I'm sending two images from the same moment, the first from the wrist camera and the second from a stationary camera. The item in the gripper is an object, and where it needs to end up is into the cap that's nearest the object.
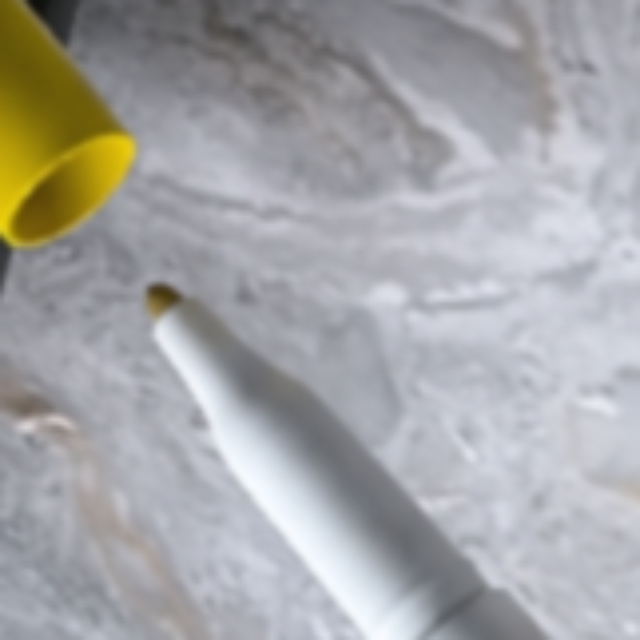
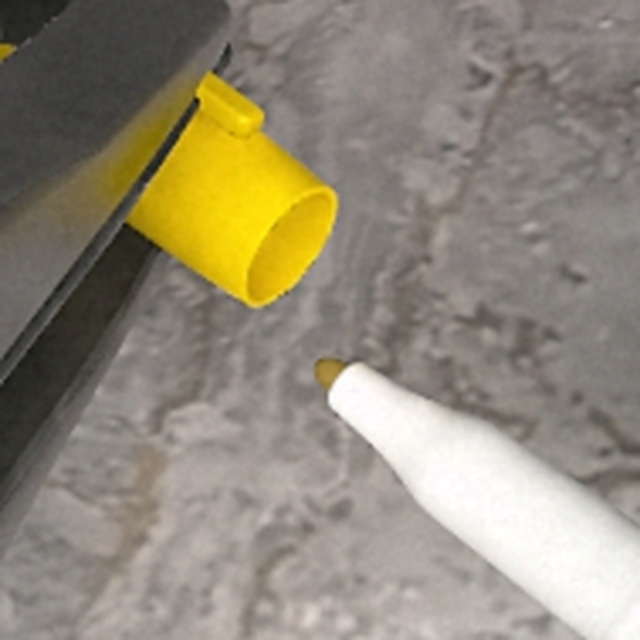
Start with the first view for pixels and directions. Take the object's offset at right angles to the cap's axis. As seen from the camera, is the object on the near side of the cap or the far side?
far
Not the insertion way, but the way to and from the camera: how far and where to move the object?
6.1 mm closer to the camera
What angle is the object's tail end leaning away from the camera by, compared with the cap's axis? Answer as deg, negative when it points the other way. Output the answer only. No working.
-1
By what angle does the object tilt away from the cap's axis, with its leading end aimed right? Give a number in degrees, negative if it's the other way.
1
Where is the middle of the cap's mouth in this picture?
[72, 190]
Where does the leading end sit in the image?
[150, 286]
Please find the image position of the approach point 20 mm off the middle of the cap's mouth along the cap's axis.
[261, 407]
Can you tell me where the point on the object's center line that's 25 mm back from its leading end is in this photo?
[379, 554]
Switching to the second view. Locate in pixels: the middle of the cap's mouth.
[291, 248]
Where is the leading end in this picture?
[316, 362]
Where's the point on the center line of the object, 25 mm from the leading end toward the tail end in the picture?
[589, 563]
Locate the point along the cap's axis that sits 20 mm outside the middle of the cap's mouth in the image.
[501, 400]
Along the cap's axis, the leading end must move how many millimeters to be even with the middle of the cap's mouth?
6.4 mm
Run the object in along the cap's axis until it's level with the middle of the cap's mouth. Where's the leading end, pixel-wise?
[253, 315]
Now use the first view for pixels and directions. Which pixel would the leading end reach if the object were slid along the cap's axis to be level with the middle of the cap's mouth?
[91, 219]
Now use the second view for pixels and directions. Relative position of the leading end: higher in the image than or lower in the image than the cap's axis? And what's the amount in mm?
Lower, 5.8 mm
